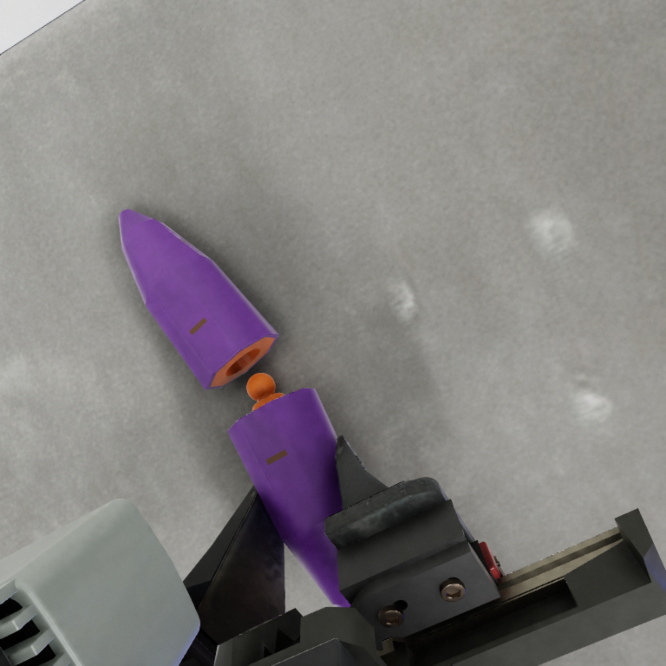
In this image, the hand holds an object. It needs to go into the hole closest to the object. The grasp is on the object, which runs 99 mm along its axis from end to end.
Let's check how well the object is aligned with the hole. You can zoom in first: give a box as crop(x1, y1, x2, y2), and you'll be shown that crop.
crop(200, 300, 380, 480)
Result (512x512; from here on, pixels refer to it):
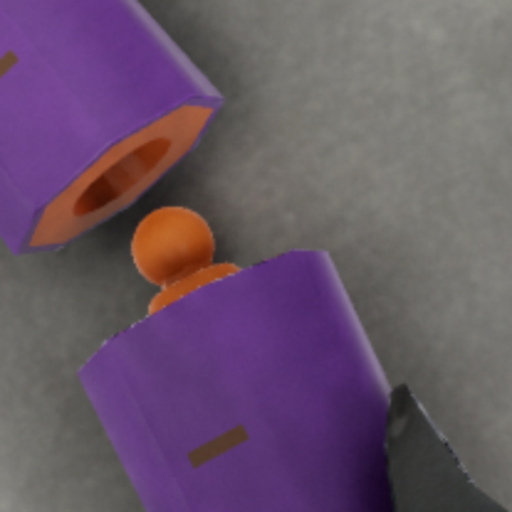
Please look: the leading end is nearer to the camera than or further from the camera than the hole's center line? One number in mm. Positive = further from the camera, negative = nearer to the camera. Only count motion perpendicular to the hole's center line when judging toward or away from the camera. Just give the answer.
-7
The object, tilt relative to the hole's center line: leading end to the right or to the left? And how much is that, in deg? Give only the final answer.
13 deg right
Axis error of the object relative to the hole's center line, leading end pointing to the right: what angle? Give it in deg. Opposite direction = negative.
13
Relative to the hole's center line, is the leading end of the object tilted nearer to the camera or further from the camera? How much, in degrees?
2 deg further
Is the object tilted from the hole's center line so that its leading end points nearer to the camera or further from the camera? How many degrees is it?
2 deg further
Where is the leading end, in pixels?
[156, 211]
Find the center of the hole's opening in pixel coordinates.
[122, 175]
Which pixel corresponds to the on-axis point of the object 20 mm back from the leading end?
[219, 343]
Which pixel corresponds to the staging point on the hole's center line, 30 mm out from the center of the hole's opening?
[255, 339]
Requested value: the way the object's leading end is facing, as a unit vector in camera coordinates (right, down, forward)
[-0.46, -0.86, 0.22]
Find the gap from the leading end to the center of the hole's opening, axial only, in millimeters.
9
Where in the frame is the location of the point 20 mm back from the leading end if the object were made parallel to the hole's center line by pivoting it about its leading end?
[248, 325]
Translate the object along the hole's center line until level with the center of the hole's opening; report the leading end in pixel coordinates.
[117, 163]
